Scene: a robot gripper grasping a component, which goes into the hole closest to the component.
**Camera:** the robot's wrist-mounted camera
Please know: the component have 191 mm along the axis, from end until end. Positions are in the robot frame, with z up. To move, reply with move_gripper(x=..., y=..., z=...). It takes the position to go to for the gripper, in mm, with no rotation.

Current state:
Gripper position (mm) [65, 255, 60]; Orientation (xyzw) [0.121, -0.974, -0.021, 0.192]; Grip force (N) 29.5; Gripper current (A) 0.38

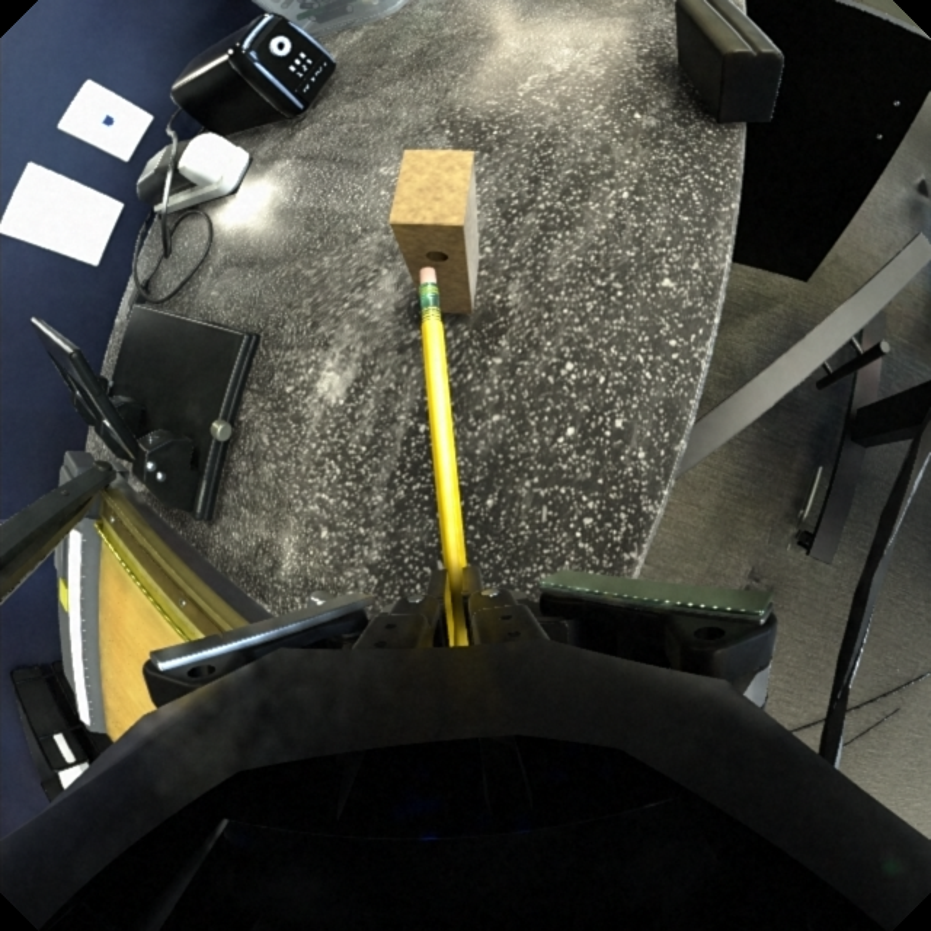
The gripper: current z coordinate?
60 mm
